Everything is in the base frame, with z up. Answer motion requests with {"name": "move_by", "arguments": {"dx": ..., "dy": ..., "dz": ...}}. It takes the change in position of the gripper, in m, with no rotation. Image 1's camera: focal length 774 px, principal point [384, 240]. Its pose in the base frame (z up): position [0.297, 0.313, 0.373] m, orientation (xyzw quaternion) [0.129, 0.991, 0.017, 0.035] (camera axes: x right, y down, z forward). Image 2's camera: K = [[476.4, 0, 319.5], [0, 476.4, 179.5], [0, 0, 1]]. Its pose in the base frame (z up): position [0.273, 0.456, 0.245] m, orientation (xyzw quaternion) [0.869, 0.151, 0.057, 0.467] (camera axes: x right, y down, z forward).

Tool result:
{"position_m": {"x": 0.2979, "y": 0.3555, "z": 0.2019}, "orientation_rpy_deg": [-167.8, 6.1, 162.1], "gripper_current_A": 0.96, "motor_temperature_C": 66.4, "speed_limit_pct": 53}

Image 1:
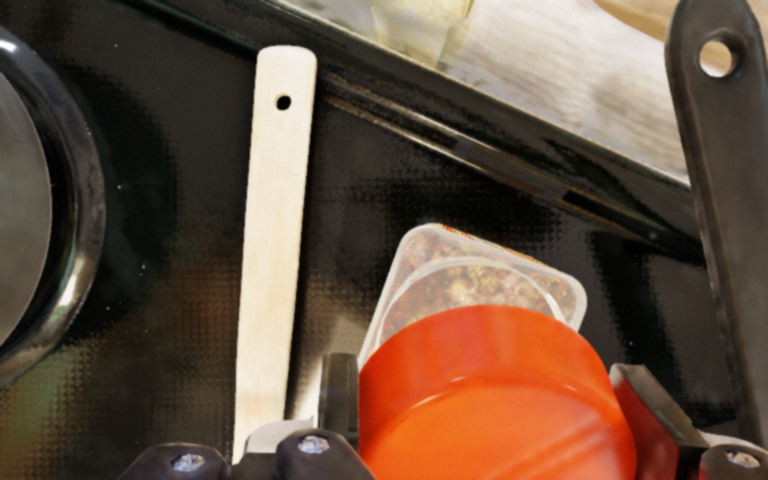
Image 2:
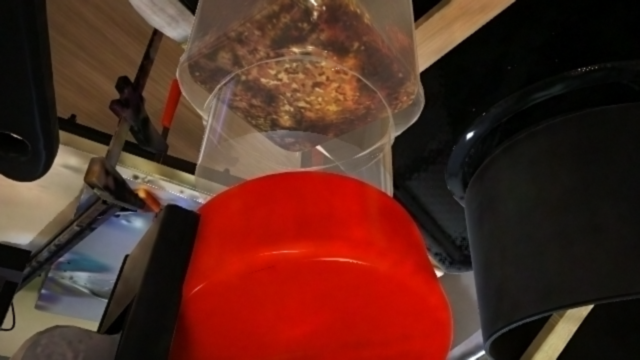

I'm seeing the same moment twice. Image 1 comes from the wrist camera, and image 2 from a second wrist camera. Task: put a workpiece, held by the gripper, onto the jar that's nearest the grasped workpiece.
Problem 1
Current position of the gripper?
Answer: {"x": 0.2979, "y": 0.3555, "z": 0.2019}
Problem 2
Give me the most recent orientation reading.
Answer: [-167.8, 6.1, 162.1]
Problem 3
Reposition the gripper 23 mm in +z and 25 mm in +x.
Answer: {"name": "move_by", "arguments": {"dx": 0.0250, "dy": 0.0000, "dz": 0.0230}}
